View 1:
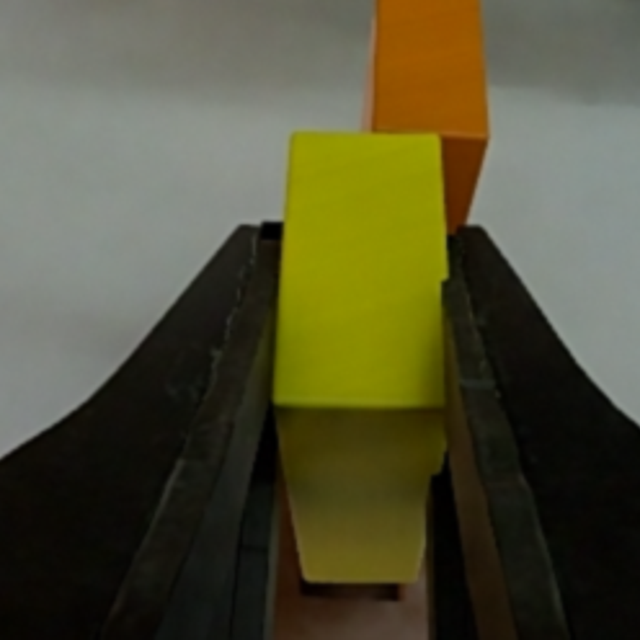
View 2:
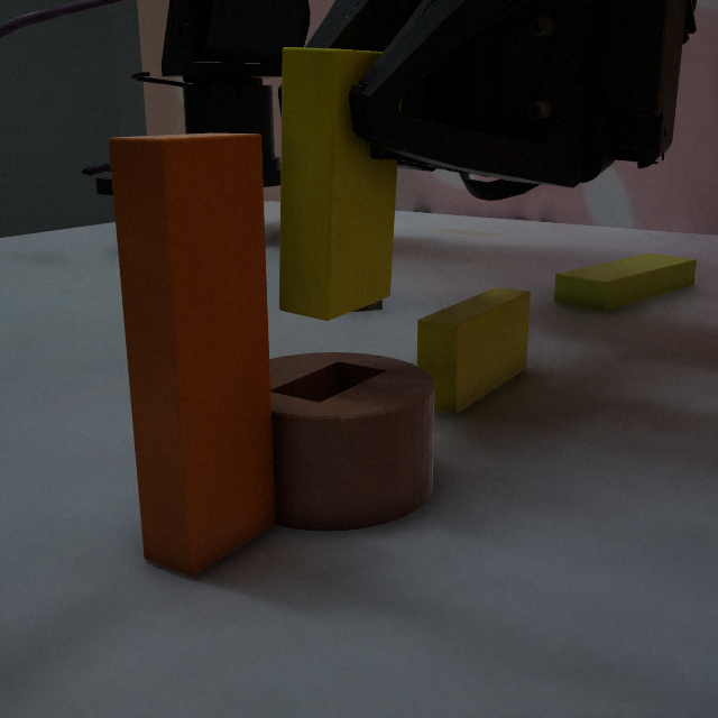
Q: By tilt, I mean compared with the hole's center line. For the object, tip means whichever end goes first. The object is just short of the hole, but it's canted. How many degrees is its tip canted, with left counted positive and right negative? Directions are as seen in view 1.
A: -4°

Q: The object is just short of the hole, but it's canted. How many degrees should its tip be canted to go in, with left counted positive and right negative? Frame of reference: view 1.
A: +4°

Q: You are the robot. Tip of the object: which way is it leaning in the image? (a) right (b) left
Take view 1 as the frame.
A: a

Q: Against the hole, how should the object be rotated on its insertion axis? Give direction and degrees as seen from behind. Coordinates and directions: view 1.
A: Clockwise 2°

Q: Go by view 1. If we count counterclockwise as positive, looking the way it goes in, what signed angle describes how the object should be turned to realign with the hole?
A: -2°

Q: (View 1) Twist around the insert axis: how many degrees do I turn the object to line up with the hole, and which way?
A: 2°, clockwise

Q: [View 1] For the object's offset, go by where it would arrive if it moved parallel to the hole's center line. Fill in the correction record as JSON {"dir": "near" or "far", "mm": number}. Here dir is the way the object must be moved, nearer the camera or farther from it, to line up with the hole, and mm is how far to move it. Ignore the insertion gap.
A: {"dir": "far", "mm": 2.6}

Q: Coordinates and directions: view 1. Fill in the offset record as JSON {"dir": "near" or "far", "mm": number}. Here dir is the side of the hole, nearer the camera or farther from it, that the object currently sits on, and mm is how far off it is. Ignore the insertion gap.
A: {"dir": "near", "mm": 2.6}
